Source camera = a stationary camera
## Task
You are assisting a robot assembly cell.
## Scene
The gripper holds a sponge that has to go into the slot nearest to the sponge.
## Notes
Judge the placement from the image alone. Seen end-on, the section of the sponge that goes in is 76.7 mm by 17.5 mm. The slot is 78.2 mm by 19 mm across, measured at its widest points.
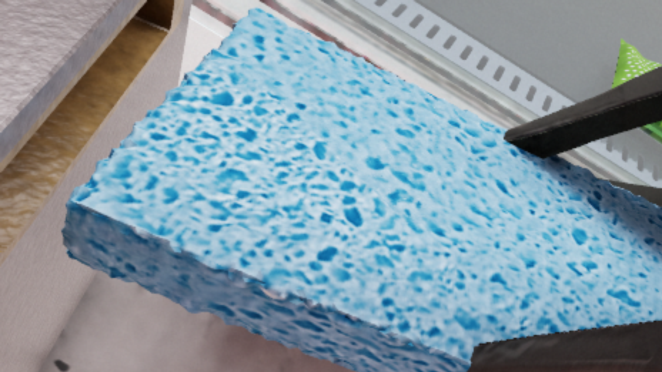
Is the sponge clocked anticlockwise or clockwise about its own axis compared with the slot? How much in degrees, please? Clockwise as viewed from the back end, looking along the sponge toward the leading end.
clockwise, 0.5°

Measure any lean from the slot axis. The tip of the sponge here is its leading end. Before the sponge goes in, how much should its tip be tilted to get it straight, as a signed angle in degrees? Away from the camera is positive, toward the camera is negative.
-6.1°

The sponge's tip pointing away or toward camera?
away

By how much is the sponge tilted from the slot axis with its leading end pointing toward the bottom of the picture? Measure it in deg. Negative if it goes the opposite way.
-3.4

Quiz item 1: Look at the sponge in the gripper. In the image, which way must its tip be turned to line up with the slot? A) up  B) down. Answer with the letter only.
B

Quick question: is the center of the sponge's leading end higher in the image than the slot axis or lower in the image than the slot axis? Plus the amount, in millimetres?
0 mm
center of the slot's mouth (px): (104, 86)
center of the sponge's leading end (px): (169, 109)
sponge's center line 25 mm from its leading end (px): (285, 160)
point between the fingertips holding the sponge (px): (468, 249)
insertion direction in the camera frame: [-0.90, -0.33, -0.29]
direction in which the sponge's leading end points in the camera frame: [-0.90, -0.40, -0.19]
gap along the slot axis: 12 mm
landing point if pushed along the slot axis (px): (105, 84)
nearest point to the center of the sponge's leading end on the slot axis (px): (168, 111)
